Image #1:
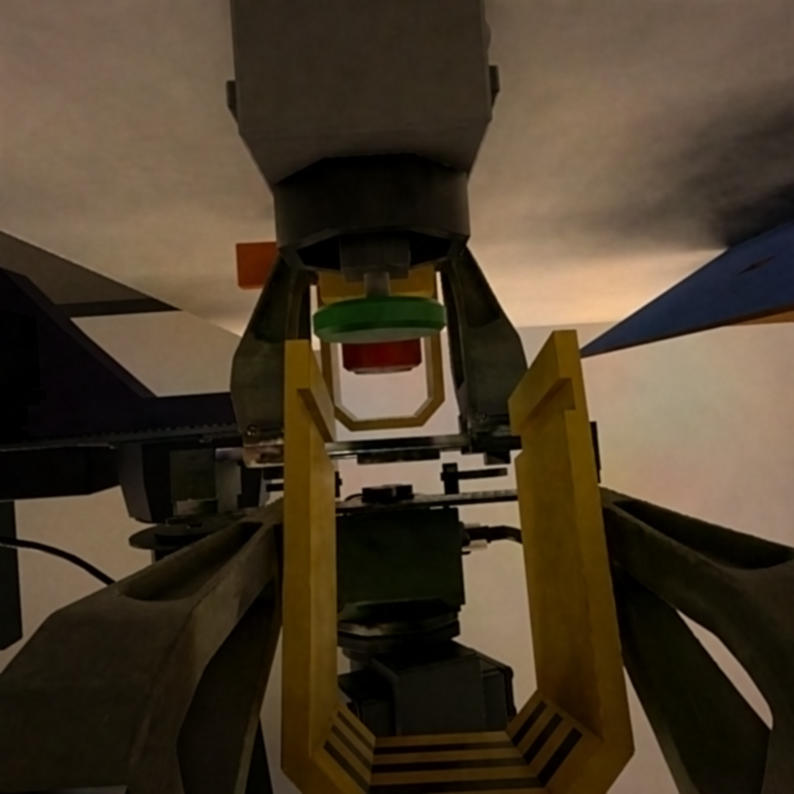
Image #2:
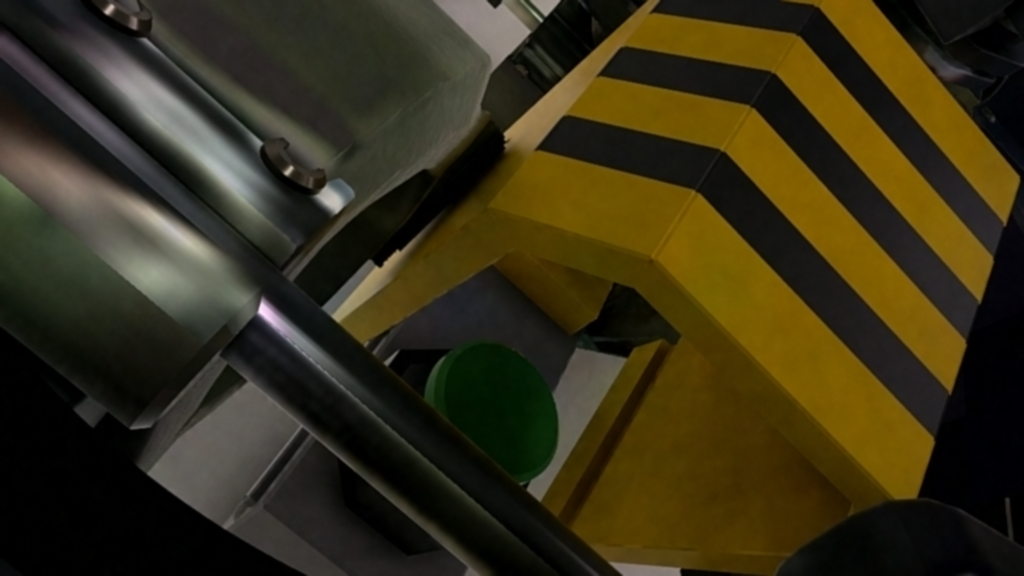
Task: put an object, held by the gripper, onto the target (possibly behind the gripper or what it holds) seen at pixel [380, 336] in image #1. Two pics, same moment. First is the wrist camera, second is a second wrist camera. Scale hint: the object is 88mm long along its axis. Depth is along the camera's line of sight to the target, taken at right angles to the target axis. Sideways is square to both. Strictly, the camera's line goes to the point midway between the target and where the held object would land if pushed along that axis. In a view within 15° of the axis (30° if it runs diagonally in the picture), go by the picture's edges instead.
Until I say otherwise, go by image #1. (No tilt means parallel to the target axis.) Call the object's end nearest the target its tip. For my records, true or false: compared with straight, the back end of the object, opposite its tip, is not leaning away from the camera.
True

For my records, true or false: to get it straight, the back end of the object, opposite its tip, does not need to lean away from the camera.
False

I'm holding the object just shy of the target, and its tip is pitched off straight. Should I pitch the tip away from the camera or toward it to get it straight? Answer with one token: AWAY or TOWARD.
TOWARD

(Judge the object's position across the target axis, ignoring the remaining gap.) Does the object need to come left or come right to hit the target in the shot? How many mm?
Left, 10.2 mm

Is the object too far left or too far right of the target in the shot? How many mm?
Right, 10.2 mm
